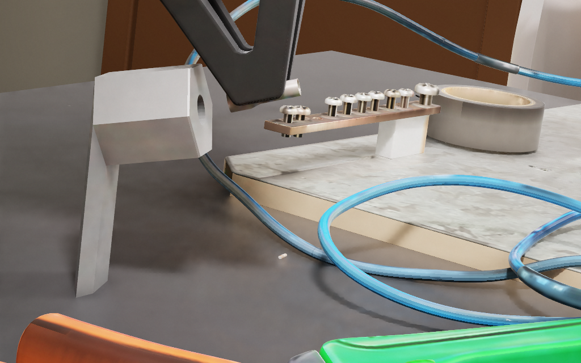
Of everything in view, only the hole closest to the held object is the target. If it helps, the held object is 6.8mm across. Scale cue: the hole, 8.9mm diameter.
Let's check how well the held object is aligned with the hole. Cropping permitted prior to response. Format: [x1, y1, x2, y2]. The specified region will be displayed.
[170, 40, 350, 220]
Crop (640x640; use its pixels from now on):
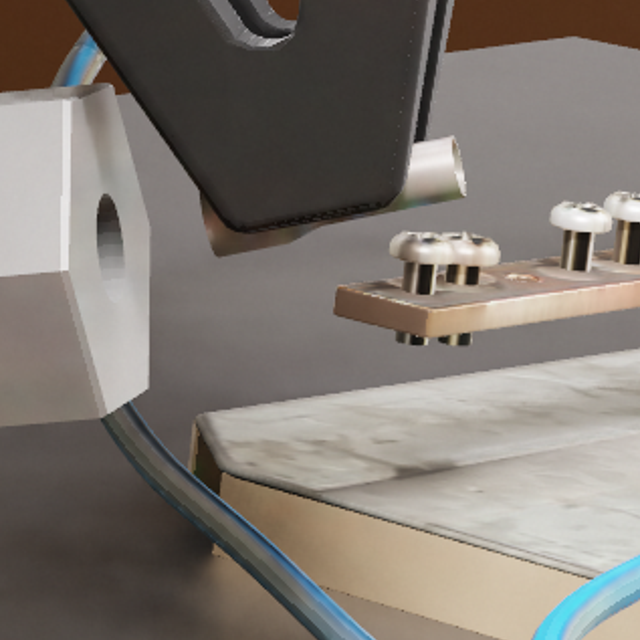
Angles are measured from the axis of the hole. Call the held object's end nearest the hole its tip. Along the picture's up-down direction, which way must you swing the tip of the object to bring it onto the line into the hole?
Upward
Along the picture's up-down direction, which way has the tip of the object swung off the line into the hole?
Downward
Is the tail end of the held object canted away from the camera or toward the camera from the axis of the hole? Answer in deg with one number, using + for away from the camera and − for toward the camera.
+3
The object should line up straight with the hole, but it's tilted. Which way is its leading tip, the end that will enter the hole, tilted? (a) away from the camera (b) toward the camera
b
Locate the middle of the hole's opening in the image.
(110, 247)
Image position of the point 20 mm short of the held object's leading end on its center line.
(450, 168)
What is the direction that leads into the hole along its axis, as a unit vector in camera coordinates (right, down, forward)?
[-0.98, 0.08, 0.19]
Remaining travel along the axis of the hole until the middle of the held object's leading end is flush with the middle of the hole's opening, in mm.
8.6 mm
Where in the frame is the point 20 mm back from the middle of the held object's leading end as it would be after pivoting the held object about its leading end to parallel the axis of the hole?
(451, 193)
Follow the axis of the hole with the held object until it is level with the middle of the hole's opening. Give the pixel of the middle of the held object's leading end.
(107, 225)
